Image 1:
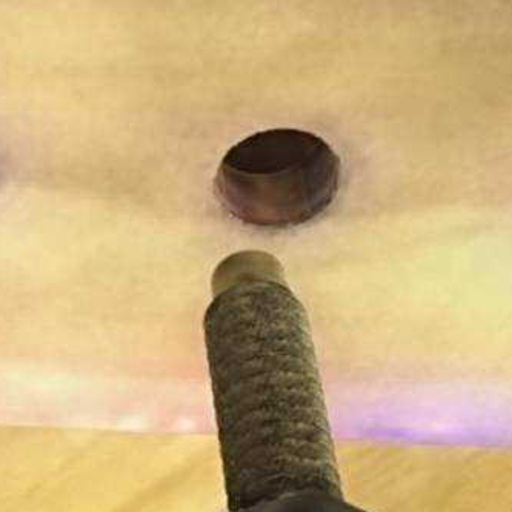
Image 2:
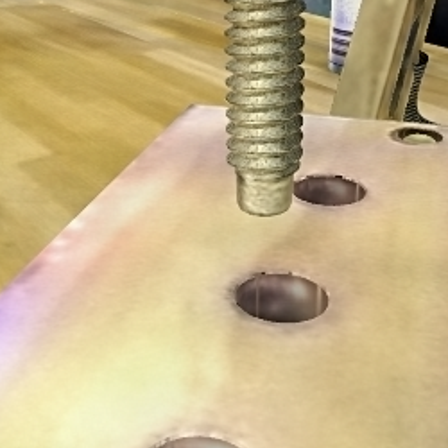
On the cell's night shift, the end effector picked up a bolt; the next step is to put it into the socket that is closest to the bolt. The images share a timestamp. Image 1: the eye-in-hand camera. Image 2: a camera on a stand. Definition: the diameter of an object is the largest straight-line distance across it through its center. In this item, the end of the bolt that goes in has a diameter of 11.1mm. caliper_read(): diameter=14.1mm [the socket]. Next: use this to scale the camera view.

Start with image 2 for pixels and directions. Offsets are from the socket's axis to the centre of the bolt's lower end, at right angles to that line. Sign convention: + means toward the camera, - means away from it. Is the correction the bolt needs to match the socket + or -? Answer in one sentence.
The correction is +.
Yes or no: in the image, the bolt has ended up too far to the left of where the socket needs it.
Yes
